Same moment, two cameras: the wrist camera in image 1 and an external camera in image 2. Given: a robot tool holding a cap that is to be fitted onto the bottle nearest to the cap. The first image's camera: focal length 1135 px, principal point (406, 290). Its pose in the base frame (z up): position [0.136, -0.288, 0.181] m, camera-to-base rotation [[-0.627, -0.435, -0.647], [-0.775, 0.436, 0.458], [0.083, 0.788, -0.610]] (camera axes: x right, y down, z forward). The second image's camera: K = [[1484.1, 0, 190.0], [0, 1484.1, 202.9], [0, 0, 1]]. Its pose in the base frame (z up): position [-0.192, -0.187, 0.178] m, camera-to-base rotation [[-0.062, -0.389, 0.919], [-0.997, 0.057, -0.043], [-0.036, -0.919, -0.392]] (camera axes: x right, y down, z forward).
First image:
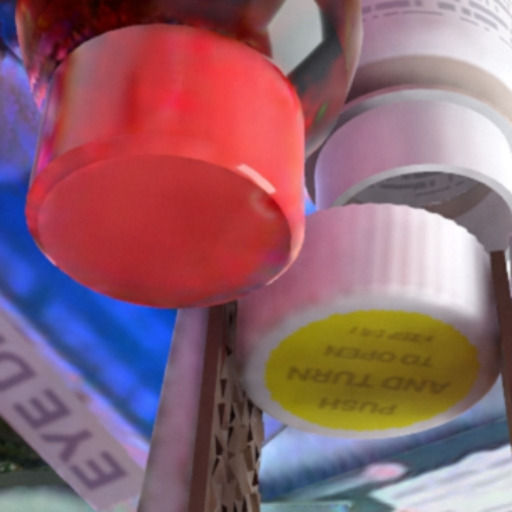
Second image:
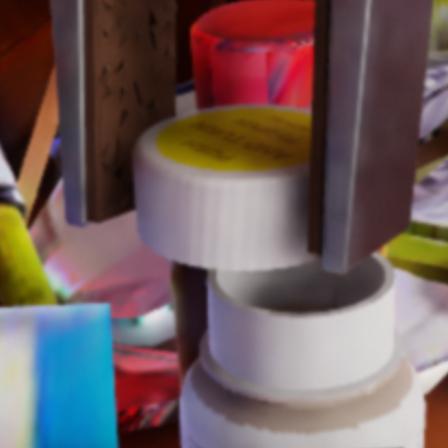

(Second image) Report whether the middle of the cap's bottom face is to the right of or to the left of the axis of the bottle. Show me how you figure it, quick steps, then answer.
Leading end at (249, 223), bottle at (300, 273)
Gap along the axis ≈ 7.9 mm
Pushed straight on, it lands at (250, 266)
Its miss has a component of 49.9 px to the left
Scale that way ≈ 6.01 px/mm
Offset = 49.9 / 6.01 = 8.3 mm
Final answer: left

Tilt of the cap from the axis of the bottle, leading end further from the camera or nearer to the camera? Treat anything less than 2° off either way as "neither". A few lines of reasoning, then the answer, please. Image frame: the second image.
If it were straight, the cap would be seen about 66° from end-on
It's seen about 67° from end-on
Its tail end leans 67 - 66 = 1° further from the camera, so its leading end points nearer to the camera
Final answer: neither

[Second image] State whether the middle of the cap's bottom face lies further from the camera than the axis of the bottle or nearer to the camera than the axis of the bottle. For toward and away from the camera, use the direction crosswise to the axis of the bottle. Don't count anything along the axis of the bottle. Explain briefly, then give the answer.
The second image: leading end at (249, 223), bottle at (300, 273)
The first image: leading end at (367, 289), bottle at (421, 236)
Let g be the gap along the axis, d the offset away from the second image's camera, and s the offset to the right in the second image
s ≈ -8.3 mm
In the second image it looks 8.5 mm out along the axis: 0.9 g + 0.44 d + 0.01 s = 8.5
In the first image it looks 6.8 mm out along the axis: 0.76 g - 0.57 d - 0.3 s = 6.8
Solving: g = 8.0 mm, d = 3.1 mm
Final answer: further
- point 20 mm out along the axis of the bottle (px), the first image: (434, 345)
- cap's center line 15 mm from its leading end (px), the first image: (372, 374)
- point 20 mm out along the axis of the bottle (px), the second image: (299, 161)
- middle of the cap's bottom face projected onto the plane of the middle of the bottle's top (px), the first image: (363, 248)
